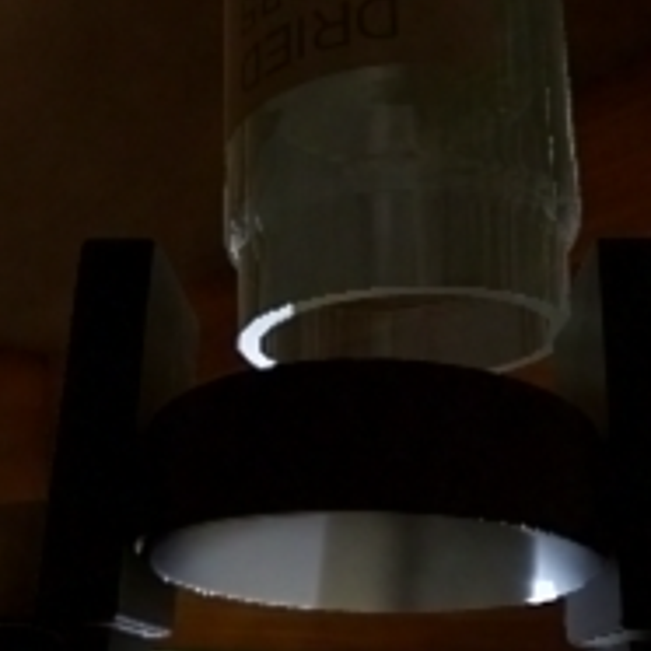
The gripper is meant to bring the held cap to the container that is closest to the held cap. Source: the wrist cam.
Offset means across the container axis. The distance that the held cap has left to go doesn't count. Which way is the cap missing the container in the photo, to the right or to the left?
It's missing it to the left.
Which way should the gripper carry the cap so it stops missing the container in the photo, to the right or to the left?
It should carry it to the right.
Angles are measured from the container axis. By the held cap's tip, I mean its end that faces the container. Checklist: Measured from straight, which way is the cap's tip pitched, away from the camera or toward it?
The tip is pitched 11° away from the camera.
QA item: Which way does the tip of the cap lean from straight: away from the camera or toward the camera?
The tip leans 11° away from the camera.
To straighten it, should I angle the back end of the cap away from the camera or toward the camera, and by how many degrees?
Away from the camera, 11 degrees
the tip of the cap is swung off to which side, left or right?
right
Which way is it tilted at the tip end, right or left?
right
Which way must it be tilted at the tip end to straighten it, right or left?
left
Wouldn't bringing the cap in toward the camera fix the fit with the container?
No
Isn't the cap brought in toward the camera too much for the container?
Yes
